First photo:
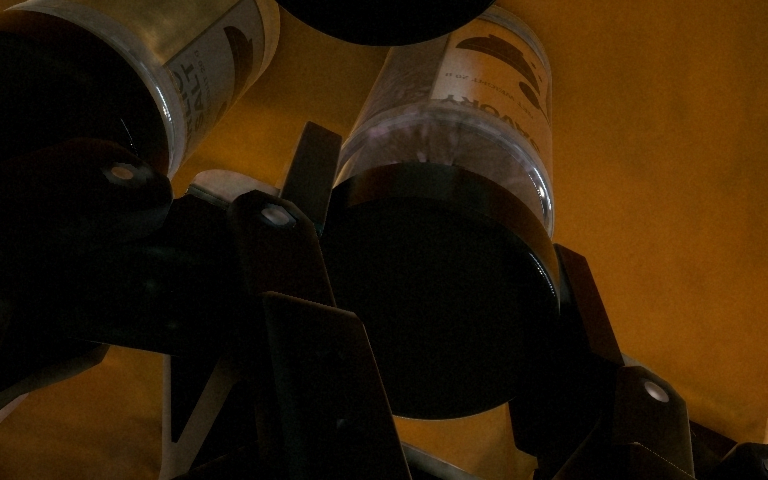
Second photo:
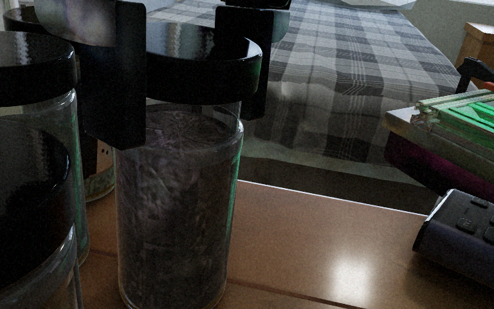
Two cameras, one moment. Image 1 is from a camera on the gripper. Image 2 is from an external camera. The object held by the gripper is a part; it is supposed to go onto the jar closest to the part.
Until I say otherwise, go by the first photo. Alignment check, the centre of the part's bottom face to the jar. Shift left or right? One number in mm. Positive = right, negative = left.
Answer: -0.5
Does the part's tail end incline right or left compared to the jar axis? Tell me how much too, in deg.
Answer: right, 1 degree
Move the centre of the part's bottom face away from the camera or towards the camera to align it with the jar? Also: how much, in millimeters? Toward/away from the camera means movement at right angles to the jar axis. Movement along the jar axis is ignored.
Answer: towards, 1.9 mm
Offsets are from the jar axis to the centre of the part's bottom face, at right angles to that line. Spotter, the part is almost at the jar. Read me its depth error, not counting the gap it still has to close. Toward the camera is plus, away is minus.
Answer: -1.9 mm
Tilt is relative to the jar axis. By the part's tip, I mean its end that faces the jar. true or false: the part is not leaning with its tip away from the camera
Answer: true
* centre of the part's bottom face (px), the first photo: (424, 277)
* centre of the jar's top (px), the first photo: (434, 224)
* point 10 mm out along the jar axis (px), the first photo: (427, 253)
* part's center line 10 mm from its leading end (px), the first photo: (417, 314)
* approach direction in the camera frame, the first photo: [0.17, -0.52, 0.84]
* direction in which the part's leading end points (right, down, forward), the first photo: [0.16, -0.55, 0.82]
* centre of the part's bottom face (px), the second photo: (186, 77)
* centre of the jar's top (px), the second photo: (179, 119)
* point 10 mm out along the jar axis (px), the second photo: (179, 91)
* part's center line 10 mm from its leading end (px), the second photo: (188, 45)
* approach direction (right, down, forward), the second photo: [-0.11, 0.87, 0.48]
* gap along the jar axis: 14.9 mm
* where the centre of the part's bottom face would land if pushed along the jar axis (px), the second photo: (184, 120)
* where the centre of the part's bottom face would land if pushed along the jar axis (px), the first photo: (434, 233)
